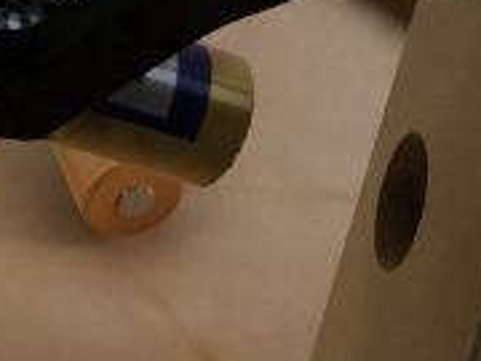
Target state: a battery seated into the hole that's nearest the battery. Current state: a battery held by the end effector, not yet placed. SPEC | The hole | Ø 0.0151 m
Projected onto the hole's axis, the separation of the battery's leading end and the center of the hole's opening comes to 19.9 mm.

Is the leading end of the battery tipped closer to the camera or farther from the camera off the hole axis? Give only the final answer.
Farther
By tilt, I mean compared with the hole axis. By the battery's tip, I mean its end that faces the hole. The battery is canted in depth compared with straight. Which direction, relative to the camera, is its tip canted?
Away from the camera
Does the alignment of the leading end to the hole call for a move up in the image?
No
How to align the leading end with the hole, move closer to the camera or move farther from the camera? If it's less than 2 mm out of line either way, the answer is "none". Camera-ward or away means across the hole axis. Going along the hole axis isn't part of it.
none
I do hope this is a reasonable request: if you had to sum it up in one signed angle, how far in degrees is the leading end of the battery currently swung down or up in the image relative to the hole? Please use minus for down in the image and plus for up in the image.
-5°
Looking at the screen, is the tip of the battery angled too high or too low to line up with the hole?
Too low
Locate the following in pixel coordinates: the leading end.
(229, 124)
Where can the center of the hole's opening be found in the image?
(400, 201)
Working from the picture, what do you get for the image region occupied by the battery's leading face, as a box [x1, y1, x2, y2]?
[196, 57, 263, 190]
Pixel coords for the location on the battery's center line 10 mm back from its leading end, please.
(145, 98)
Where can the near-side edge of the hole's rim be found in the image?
(423, 206)
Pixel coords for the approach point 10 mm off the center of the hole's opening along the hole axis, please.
(312, 183)
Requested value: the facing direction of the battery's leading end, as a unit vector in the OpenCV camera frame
[0.87, 0.26, 0.41]
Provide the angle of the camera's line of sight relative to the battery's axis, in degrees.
66
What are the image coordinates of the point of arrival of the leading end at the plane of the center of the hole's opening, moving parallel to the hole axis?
(406, 160)
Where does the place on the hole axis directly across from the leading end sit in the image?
(223, 165)
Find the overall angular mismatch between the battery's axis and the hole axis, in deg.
9
